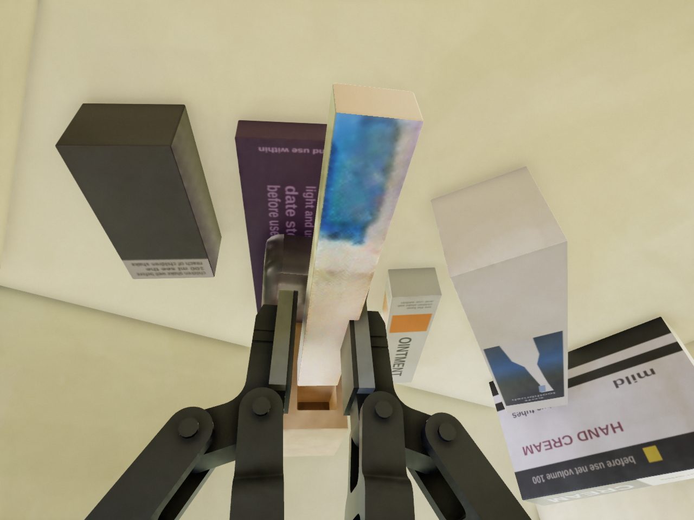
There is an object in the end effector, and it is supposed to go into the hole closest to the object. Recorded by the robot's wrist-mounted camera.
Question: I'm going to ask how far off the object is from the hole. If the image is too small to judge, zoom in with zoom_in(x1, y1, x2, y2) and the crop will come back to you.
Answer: zoom_in(230, 310, 400, 480)
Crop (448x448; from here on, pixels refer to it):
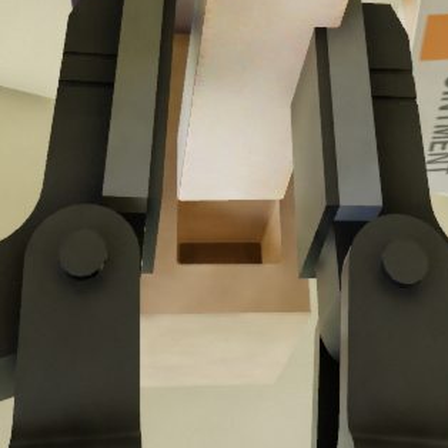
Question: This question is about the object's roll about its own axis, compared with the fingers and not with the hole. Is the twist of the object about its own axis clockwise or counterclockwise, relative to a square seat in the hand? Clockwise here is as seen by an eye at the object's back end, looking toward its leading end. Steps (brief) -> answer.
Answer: Across its leading end, its midline runs from (177, 168) to (281, 167)
Square in the fingers, that would run from (177, 165) to (281, 169)
So it's rolled about 3° counterclockwise
=> counterclockwise
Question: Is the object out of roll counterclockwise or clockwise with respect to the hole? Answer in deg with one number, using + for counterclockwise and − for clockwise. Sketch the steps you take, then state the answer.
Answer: Across its leading end, its midline runs from (177, 168) to (281, 167)
Matched to the hole, that would run from (177, 167) to (281, 167)
So it's rolled about 1° counterclockwise
=> +1
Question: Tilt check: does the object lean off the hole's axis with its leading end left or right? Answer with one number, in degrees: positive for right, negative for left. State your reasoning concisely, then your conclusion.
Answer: Leading end at (229, 167)
30 mm back along its center line: (249, 83)
If it were straight, that would be at (251, 84)
The difference has a component of 2.8 px left
At about 6.64 px/mm, that's 2.8 / 6.64 = 0.4 mm
Its back end leans asin(0.4 / 30) = 1° that way, so its leading end points right
=> +1
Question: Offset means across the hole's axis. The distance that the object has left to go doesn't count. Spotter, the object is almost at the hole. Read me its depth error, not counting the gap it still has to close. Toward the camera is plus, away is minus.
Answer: -3.7 mm
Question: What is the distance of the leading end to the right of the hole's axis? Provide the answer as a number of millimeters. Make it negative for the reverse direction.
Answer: -2.7
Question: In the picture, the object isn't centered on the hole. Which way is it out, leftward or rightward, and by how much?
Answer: Leftward, 2.7 mm
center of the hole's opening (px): (229, 228)
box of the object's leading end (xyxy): [177, 135, 283, 202]
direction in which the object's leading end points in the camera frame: [-0.15, 0.64, 0.76]
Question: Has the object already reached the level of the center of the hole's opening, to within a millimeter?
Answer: no
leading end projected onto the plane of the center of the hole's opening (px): (220, 205)
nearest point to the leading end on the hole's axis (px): (239, 192)
